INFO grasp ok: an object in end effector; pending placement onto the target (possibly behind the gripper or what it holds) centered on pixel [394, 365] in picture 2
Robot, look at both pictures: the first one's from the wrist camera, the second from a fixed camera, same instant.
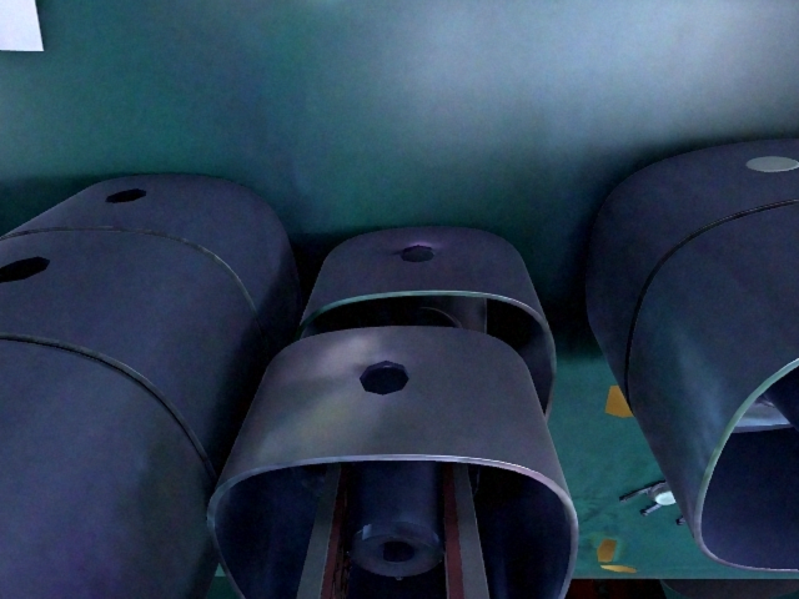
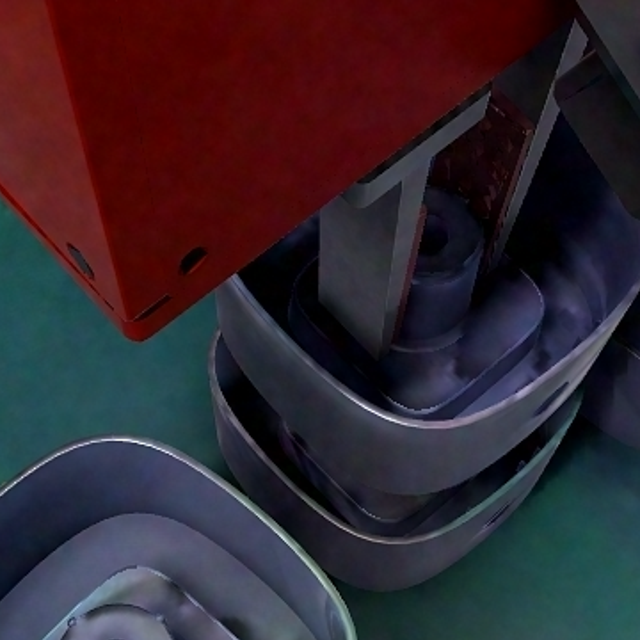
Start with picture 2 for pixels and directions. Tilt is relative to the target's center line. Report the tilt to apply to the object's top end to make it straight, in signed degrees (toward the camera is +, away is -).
-2°
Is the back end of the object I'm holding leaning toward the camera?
Yes.
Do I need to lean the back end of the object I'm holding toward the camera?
No.
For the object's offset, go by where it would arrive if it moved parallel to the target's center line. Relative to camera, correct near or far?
Near
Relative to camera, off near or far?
Far
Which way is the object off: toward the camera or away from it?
Away from the camera, 8.9 mm.
